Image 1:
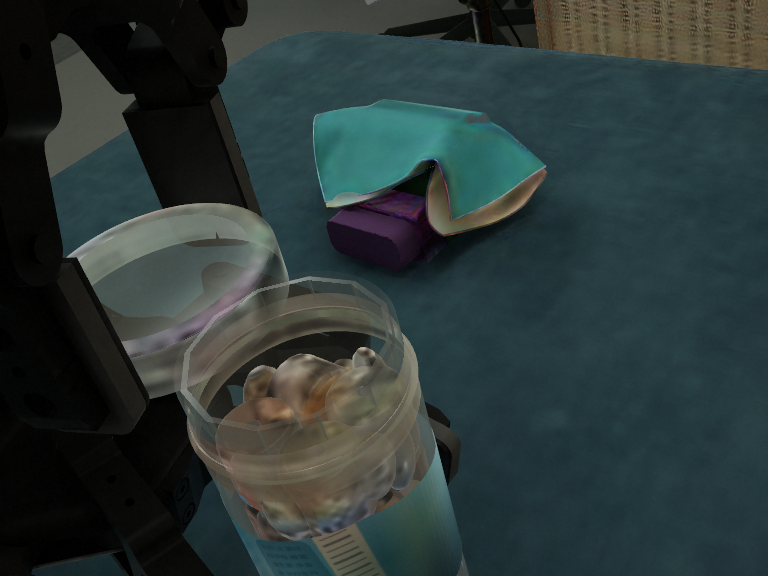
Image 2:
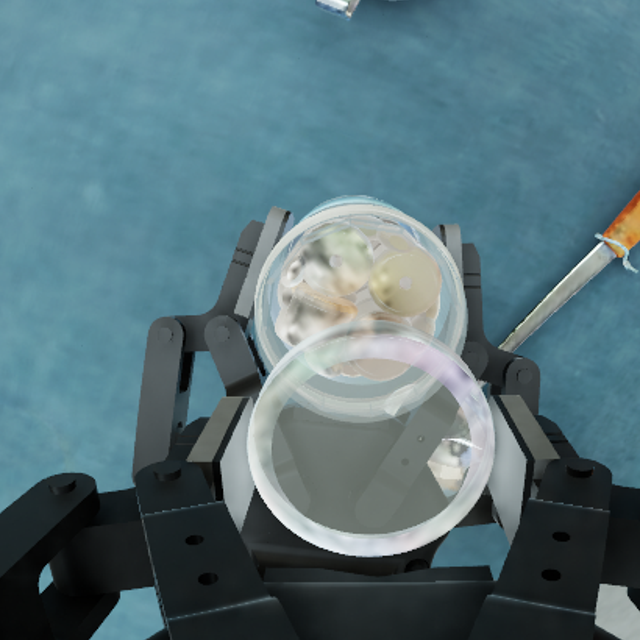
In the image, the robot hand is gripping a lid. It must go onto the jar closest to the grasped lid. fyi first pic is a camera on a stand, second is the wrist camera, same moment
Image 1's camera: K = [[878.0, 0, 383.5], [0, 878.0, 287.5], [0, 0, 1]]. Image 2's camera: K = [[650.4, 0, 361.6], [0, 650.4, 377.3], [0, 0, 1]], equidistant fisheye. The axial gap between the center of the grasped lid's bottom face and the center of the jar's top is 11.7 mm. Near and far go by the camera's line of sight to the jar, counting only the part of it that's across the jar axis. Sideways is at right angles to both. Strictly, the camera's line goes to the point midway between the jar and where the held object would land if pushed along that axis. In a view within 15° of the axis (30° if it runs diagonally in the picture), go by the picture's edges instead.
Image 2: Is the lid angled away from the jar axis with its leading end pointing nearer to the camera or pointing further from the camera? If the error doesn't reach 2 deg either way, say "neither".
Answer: neither

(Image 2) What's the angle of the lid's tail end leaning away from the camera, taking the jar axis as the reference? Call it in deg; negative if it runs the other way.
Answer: 0

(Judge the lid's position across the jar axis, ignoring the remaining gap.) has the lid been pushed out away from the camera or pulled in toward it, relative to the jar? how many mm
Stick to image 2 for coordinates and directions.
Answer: pushed out away from the camera, 24.3 mm

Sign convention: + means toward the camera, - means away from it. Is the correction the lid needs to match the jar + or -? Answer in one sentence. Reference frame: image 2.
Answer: The correction is +.
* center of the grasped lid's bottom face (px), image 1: (168, 312)
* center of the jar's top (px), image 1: (284, 347)
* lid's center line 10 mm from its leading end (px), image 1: (151, 276)
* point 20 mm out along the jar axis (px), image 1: (256, 277)
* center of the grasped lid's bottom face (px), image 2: (371, 435)
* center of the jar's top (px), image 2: (364, 322)
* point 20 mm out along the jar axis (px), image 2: (366, 345)
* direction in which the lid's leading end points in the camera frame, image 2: [-0.01, -0.32, 0.95]
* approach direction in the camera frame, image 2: [-0.02, -0.33, 0.95]
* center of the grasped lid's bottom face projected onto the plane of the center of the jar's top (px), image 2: (369, 416)
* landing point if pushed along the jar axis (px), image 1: (187, 350)
